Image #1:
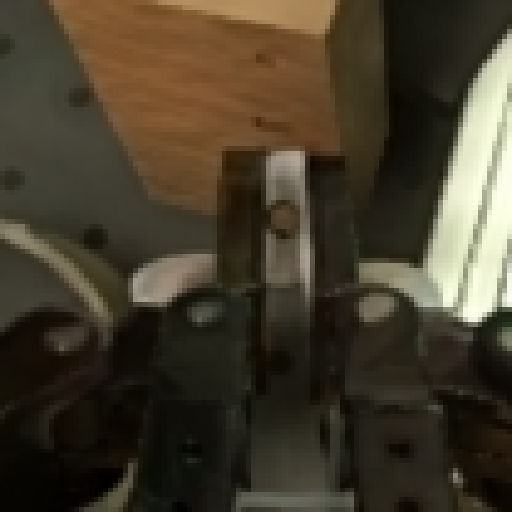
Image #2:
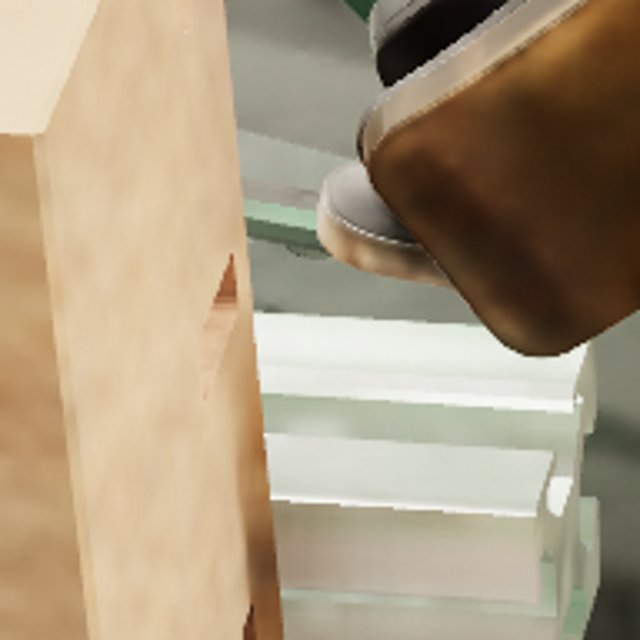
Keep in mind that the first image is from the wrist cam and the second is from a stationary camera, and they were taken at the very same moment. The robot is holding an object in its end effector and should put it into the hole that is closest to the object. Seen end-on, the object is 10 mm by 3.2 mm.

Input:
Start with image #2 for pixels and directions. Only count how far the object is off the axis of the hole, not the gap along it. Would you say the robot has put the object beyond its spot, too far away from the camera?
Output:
No

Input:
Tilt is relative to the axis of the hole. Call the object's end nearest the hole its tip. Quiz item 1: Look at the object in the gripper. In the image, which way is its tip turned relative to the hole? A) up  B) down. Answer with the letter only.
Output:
A

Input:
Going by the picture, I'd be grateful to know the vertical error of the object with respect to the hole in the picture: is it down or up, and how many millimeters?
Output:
Up, 8.6 mm

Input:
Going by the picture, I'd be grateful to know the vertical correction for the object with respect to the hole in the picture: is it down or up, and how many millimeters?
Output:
Down, 8.6 mm

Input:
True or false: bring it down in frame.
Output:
True

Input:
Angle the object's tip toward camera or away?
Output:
away

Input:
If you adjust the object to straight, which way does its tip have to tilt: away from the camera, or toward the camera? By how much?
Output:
Away from the camera, 19 degrees
